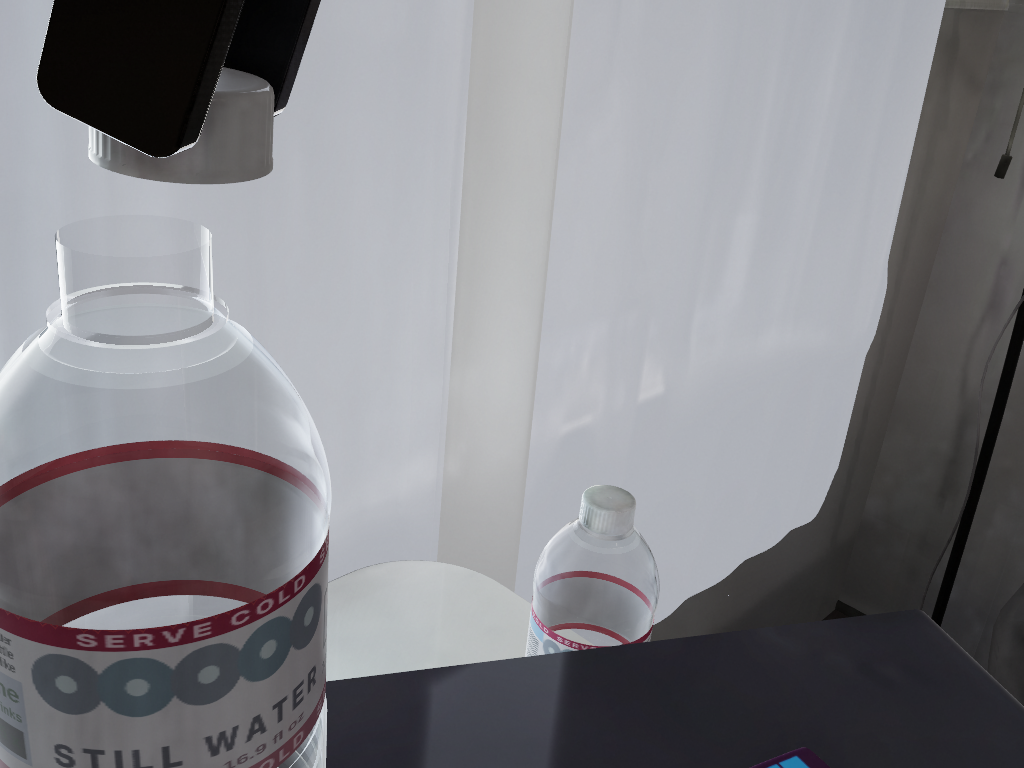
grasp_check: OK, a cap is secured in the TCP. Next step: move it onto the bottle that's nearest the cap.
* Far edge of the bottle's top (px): (139, 279)

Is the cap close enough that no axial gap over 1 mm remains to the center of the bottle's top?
No
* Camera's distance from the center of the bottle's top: 18.4 cm
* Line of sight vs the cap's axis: 76°

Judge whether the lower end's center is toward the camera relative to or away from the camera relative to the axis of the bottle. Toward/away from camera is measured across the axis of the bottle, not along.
Toward
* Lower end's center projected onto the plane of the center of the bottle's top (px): (187, 313)

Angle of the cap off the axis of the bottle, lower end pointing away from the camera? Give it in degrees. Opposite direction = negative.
1
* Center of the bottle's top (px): (139, 308)
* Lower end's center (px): (182, 159)
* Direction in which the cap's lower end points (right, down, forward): [-0.14, 0.90, 0.42]
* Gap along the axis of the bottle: 26 mm
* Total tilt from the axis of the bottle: 2°
